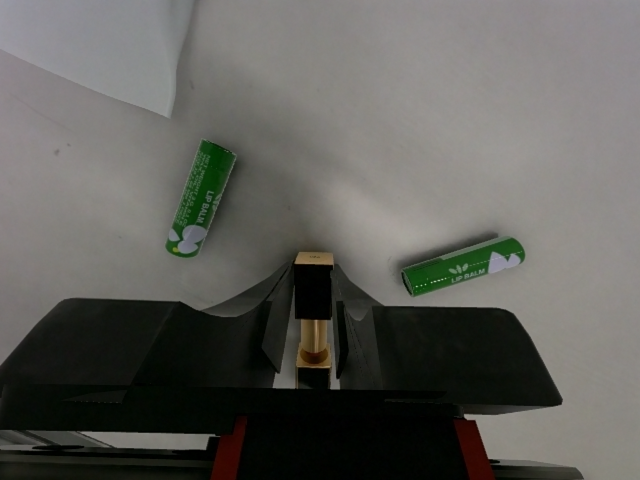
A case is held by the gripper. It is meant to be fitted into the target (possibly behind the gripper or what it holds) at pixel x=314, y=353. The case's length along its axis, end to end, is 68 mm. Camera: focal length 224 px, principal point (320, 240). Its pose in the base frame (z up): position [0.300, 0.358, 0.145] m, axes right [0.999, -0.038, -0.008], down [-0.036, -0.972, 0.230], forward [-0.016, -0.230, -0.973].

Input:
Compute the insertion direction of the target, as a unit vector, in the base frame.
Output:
[-0.07, -1.00, 0.00]
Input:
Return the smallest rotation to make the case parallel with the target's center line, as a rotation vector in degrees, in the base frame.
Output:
[-1, 0, -1]
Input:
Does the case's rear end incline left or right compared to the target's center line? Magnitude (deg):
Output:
1 deg left
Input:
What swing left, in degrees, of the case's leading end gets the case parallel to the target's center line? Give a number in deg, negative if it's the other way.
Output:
+1
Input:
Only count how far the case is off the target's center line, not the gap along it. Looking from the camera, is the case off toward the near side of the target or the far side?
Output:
Far side
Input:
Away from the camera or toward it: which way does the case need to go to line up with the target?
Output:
toward
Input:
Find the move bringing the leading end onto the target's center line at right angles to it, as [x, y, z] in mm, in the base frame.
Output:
[0.3, 0.0, 1.6]
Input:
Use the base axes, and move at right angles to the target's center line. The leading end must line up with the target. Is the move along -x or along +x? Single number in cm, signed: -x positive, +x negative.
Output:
-0.03
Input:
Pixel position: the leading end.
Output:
(313, 350)
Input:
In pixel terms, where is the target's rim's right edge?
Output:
(328, 353)
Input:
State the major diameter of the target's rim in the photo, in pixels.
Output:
28
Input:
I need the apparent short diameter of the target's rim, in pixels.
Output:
20
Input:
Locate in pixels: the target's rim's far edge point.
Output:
(314, 343)
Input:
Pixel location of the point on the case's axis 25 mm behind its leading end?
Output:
(314, 318)
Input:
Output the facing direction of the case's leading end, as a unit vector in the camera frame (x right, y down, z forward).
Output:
[-0.02, 0.97, 0.25]
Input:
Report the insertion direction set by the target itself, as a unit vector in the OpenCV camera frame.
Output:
[-0.03, 0.97, 0.23]
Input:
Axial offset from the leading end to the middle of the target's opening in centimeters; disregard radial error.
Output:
0.11 cm
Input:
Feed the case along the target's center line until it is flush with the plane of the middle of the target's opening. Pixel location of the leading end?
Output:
(313, 351)
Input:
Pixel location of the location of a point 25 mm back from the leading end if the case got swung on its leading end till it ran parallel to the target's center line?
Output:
(314, 318)
